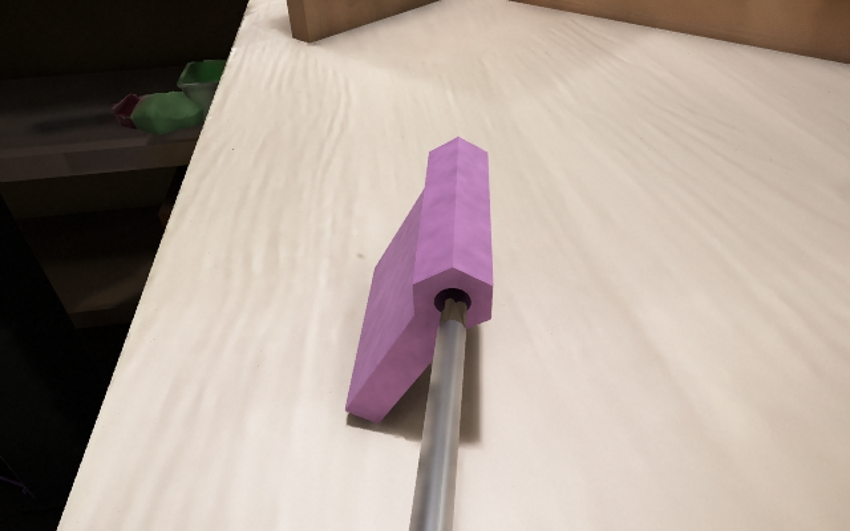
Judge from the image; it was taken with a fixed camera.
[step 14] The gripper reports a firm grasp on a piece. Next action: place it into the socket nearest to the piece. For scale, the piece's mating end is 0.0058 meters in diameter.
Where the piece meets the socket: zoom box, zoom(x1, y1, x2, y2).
zoom(380, 270, 550, 440)
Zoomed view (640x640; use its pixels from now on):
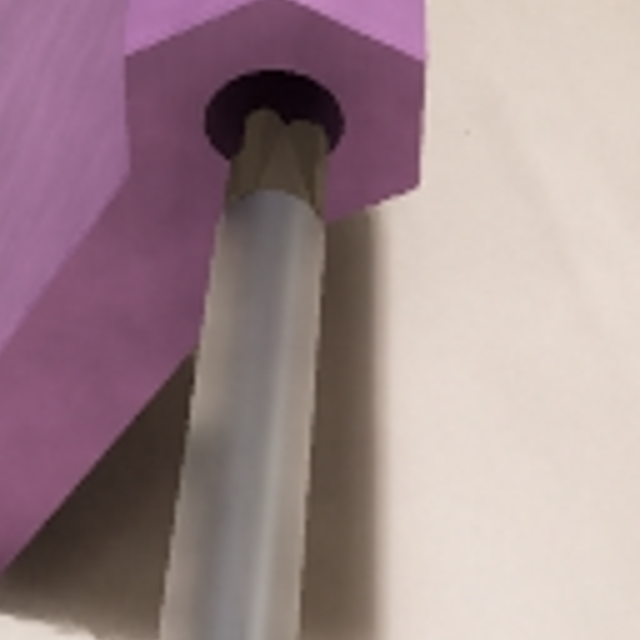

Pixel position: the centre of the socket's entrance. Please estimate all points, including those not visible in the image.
(274, 123)

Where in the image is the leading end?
(280, 136)

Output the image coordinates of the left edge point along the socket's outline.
(203, 120)

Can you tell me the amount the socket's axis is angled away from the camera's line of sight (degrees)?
42

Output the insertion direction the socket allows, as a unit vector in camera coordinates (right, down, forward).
[0.06, -0.62, 0.78]

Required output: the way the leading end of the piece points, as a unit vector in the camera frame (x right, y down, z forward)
[0.10, -0.47, 0.87]

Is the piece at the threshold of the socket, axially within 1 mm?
yes

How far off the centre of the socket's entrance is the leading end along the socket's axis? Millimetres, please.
1 mm

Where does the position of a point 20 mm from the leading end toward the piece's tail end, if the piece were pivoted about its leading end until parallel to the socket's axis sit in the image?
(270, 403)

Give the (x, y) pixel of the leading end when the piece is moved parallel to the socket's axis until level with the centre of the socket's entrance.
(281, 125)

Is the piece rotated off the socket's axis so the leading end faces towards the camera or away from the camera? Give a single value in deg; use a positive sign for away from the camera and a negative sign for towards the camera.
10

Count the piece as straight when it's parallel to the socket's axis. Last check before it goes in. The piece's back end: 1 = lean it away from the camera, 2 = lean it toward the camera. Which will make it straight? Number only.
1

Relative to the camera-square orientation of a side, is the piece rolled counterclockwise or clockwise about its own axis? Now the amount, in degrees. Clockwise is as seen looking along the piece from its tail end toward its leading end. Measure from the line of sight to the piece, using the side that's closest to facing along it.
13° clockwise

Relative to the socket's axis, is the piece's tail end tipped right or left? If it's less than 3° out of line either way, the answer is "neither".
neither

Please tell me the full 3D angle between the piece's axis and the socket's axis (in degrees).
10
